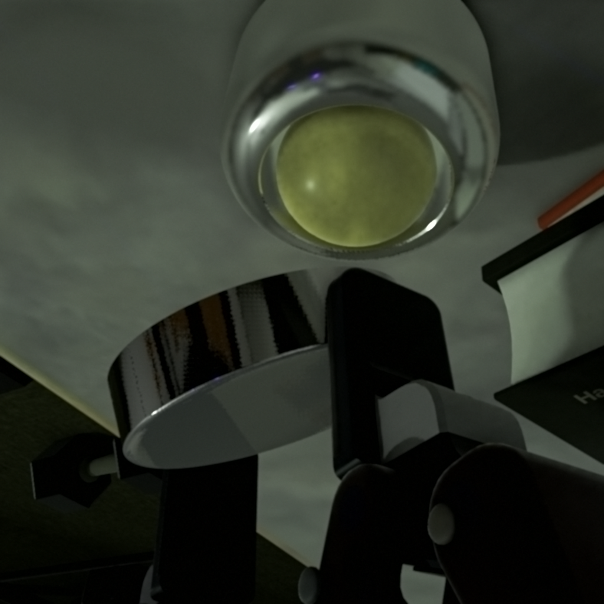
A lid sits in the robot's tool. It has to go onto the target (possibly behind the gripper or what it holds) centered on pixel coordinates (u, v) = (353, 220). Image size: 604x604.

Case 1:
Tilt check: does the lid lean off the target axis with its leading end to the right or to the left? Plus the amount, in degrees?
Left, 24 deg

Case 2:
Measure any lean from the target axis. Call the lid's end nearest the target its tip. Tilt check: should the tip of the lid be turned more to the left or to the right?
right

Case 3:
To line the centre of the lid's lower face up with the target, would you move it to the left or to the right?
Right

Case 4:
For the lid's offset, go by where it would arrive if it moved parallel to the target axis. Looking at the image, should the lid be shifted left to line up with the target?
No

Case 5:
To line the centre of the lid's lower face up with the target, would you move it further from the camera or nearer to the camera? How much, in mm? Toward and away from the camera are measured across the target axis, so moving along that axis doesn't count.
Further, 1 mm

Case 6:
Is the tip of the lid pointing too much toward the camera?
Yes

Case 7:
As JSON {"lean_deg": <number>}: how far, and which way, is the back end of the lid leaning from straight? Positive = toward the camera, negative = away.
{"lean_deg": -14}

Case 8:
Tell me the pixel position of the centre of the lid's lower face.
(260, 346)

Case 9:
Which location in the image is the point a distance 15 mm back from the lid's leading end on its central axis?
(282, 413)

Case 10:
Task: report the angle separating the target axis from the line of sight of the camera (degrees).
44 deg

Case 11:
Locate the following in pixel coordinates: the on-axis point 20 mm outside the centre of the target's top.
(350, 281)

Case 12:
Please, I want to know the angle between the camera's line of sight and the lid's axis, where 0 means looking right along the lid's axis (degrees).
70 deg

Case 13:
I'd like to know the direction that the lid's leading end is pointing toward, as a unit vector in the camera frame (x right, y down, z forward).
[-0.32, -0.87, 0.38]

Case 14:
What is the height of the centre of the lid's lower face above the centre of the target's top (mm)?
42 mm

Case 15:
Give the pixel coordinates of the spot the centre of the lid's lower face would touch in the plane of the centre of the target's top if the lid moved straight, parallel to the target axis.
(280, 209)

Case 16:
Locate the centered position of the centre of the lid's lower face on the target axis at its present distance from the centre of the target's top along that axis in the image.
(346, 358)
